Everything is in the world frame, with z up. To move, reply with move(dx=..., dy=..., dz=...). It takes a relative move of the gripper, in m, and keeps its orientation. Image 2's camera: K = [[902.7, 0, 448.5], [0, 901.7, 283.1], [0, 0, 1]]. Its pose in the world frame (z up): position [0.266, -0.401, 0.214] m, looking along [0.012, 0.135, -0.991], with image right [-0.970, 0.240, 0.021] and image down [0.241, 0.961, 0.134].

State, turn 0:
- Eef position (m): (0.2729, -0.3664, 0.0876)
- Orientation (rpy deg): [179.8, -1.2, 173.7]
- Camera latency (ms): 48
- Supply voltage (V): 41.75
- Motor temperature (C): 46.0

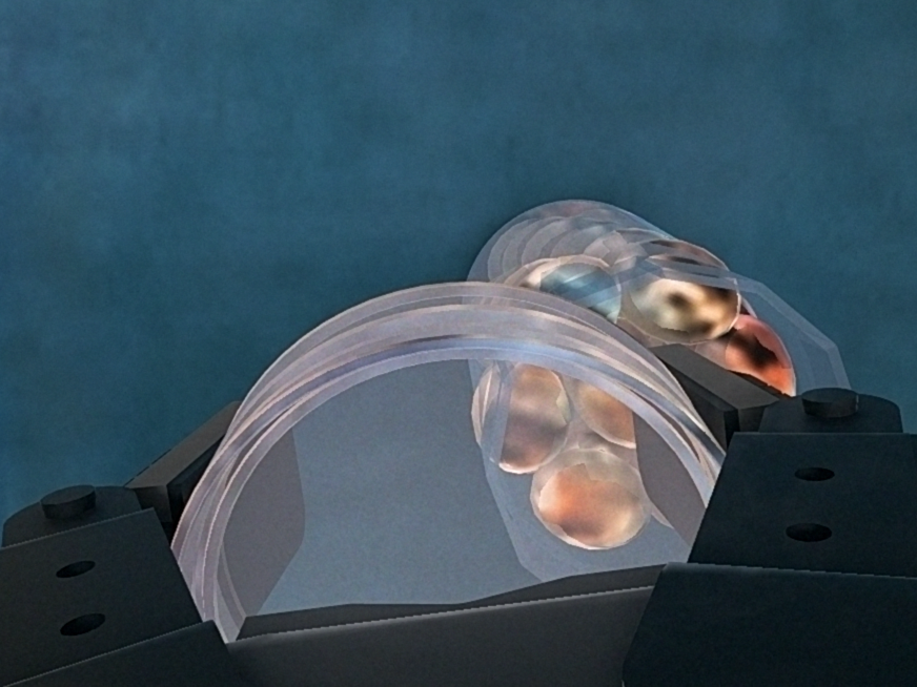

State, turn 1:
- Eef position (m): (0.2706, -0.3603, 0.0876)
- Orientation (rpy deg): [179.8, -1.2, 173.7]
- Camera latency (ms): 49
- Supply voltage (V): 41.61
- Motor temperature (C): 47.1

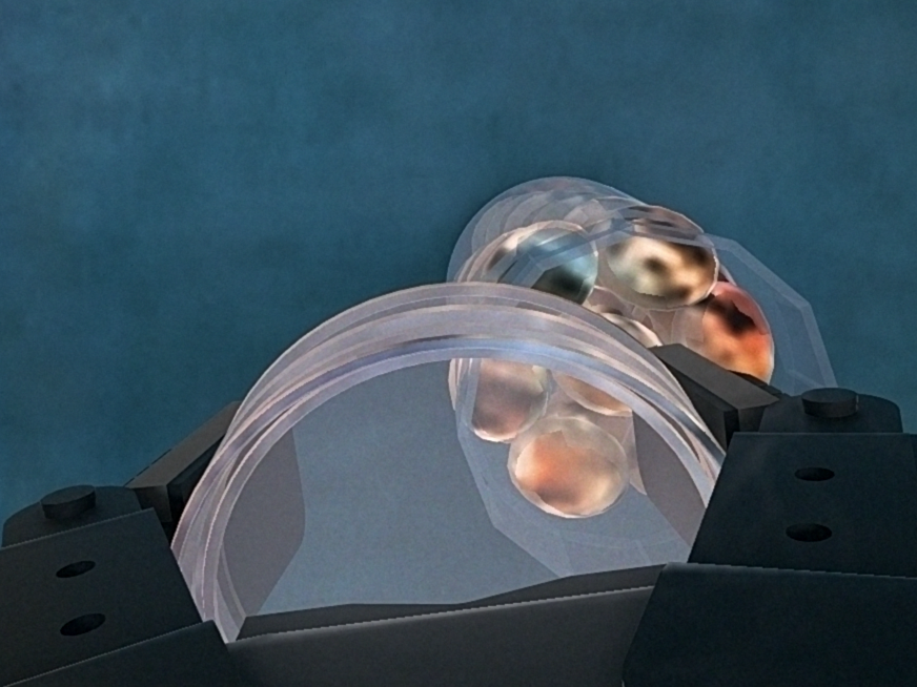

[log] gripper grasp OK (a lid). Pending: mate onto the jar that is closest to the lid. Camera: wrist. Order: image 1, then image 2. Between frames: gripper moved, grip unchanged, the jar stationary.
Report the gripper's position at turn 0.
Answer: (0.2729, -0.3664, 0.0876)
